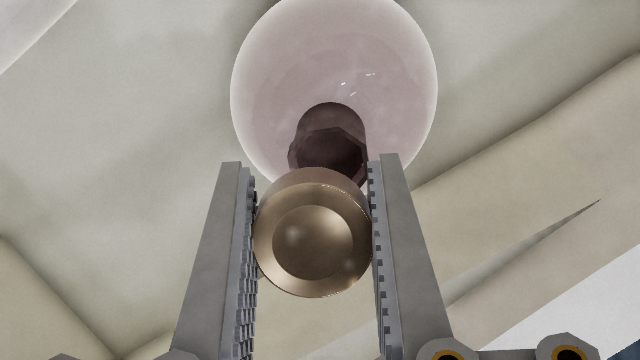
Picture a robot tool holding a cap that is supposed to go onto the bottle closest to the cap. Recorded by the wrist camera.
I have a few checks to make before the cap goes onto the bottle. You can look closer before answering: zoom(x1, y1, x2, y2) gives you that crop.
zoom(180, 30, 430, 280)
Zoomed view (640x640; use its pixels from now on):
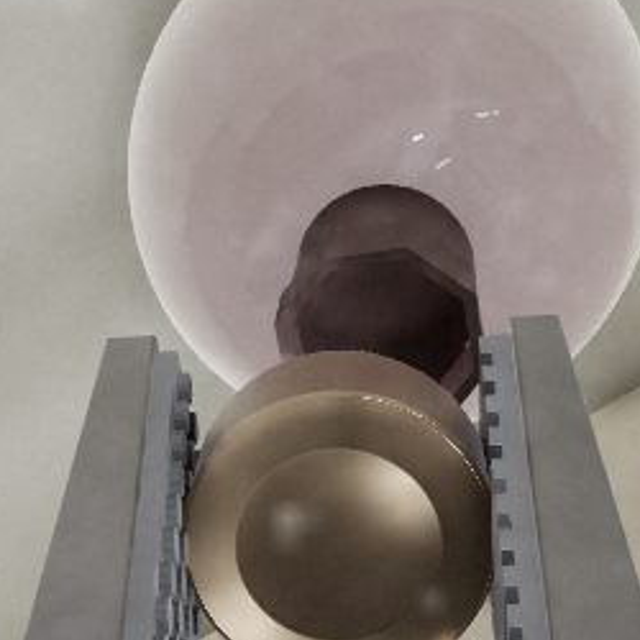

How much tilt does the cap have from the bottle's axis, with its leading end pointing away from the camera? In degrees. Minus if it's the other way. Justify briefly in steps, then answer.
If it were straight, the cap would be seen about 26° from end-on
It's seen about 21° from end-on
Its tail end leans 26 - 21 = 5° closer to the camera, so its leading end points farther from the camera
Answer: +5

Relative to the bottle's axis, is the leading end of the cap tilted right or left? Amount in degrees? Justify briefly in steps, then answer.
Leading end at x=343, y=489
10 mm back along its center line: x=340, y=527
If it were straight, that would be at x=338, y=537
The difference has a component of 1.9 px right
At about 10.68 px/mm, that's 1.9 / 10.68 = 0.2 mm
Its tail end leans asin(0.2 / 10) = 1° that way, so its leading end points left
Answer: 1 degree left

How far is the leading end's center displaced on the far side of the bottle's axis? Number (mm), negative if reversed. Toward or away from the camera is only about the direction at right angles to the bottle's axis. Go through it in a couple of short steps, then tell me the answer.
Leading end at x=343, y=489, bottle at x=380, y=348
Gap along the axis ≈ 22.4 mm
Pushed straight on, it lands at x=351, y=400
Its miss has a component of 54.2 px farther from the camera
Scale that way ≈ 8.36 px/mm
Offset = 54.2 / 8.36 = 6.5 mm
Answer: +6.5

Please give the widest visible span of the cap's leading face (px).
295

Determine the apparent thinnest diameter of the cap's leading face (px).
275

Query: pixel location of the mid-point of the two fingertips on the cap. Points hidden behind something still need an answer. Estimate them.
x=339, y=436

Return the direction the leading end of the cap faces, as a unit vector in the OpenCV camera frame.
[0.01, -0.29, 0.96]

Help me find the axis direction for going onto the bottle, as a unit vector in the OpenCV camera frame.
[0.04, -0.39, 0.92]

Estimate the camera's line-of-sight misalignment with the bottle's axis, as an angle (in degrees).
22

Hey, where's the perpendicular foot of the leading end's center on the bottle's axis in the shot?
x=375, y=432
